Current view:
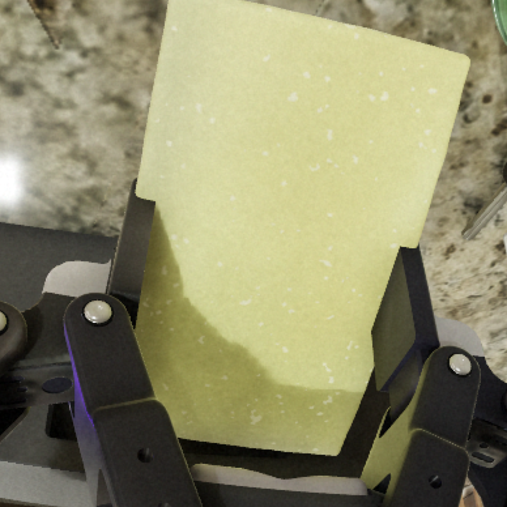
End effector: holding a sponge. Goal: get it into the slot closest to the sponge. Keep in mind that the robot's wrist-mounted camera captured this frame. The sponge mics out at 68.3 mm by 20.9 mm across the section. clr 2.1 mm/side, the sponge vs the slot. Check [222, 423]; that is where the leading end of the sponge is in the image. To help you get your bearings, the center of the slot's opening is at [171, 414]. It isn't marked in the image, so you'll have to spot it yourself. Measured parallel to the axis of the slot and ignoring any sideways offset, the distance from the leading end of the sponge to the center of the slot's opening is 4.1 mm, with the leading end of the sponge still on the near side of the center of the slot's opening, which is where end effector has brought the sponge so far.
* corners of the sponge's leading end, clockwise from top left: [111, 384], [327, 415], [338, 459], [101, 428]
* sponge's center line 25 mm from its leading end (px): [240, 354]
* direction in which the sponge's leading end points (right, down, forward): [-0.19, 0.93, 0.33]
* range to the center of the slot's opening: 18.3 cm
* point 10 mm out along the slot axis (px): [175, 398]
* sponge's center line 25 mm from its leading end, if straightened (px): [240, 380]
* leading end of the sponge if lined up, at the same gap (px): [173, 407]
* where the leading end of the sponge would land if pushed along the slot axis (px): [219, 429]
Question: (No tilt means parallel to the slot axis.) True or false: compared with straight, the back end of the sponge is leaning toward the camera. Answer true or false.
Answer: false
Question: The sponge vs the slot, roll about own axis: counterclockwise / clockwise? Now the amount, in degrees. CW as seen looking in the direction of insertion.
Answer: 4° clockwise
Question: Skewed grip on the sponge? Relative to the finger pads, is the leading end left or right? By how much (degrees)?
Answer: 0°
